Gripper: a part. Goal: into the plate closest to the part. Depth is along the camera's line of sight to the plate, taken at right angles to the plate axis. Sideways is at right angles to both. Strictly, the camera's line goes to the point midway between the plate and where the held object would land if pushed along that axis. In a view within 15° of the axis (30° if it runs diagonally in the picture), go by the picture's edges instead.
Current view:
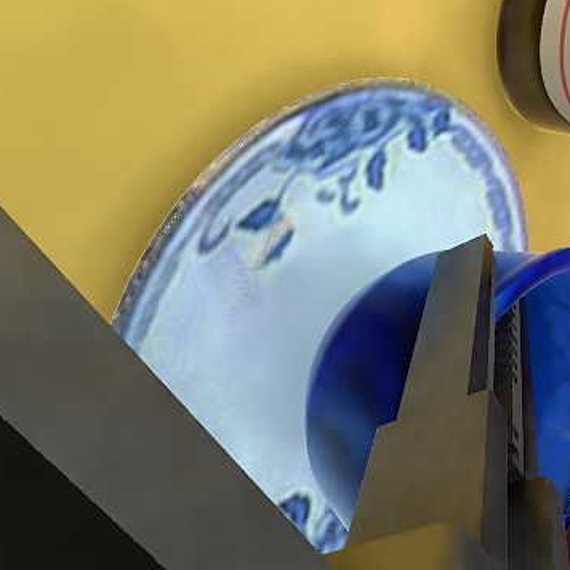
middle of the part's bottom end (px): (385, 363)
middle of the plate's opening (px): (375, 362)
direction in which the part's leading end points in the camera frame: [-0.71, -0.26, 0.65]
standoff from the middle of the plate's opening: 3.0 mm
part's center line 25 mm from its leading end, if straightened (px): (449, 396)
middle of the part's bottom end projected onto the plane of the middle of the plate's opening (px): (378, 359)
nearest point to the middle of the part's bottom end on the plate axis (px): (382, 366)

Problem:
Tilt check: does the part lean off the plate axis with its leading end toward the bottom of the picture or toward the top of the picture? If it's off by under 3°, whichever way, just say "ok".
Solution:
ok

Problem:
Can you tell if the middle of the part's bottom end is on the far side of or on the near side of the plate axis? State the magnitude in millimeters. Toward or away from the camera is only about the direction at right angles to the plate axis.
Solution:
0.9 mm to the far side
